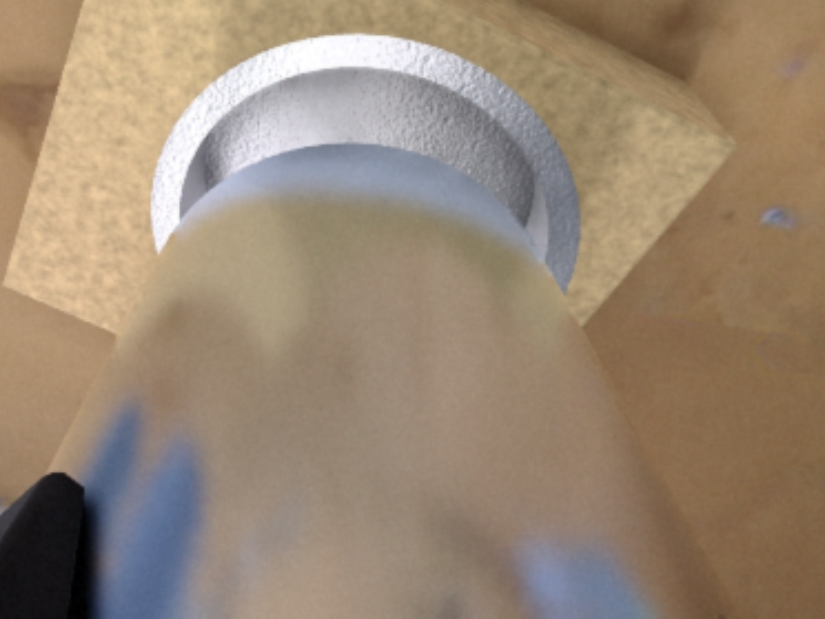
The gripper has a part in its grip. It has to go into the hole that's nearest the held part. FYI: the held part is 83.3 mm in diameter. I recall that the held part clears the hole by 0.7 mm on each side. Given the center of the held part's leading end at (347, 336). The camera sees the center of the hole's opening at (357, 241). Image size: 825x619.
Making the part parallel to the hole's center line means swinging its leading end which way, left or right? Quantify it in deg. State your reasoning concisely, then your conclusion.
Leading end at (347, 336)
50 mm back along its center line: (349, 526)
If it were straight, that would be at (318, 557)
The difference has a component of 26.3 px right
At about 6.92 px/mm, that's 26.3 / 6.92 = 3.8 mm
Its rear end leans asin(3.8 / 50) = 4° that way, so its leading end points left
=> right, 4 degrees
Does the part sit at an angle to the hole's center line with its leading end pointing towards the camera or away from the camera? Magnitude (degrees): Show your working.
If it were straight, the part would be seen about 40° from end-on
It's seen about 32° from end-on
Its rear end leans 40 - 32 = 8° towards the camera, so its leading end points away from the camera
=> away, 8 degrees
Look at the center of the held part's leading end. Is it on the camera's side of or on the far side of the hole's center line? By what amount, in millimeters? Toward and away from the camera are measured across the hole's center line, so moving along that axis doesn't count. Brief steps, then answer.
Leading end at (347, 336), hole at (357, 241)
Gap along the axis ≈ 26.3 mm
Pushed straight in, it lands at (357, 263)
Its miss has a component of 21.5 px away from the camera
Scale that way ≈ 3.56 px/mm
Offset = 21.5 / 3.56 = 6.0 mm
=> far side, 6.0 mm
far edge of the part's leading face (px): (328, 494)
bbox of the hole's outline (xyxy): [179, 68, 548, 379]
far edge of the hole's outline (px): (339, 377)
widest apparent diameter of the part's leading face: 409 px
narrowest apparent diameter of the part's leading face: 351 px
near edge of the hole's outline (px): (380, 68)
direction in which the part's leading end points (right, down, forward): [0.05, -0.37, 0.93]
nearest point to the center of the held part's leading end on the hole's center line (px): (347, 312)
